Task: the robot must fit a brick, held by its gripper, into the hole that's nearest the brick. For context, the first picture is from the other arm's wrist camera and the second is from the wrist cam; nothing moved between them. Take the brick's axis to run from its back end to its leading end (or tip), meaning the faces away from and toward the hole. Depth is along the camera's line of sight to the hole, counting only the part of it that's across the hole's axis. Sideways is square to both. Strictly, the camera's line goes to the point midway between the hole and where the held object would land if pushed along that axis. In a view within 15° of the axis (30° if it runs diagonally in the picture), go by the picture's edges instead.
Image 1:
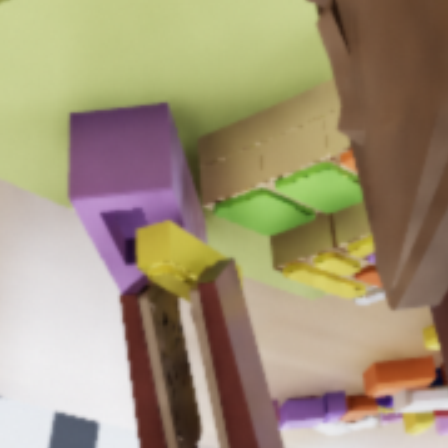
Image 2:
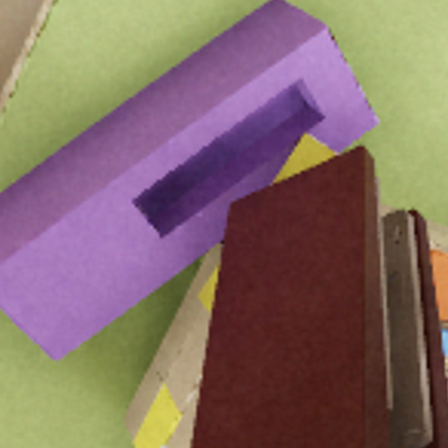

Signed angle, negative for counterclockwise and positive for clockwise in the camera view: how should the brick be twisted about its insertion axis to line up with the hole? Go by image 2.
22°
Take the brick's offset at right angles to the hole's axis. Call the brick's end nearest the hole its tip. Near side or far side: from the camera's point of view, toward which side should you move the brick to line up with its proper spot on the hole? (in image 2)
Near side
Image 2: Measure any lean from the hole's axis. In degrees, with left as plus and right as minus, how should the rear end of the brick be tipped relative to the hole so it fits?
+3°
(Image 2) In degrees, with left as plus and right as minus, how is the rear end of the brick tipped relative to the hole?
-3°
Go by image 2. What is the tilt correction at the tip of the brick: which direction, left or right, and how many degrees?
Right, 3°
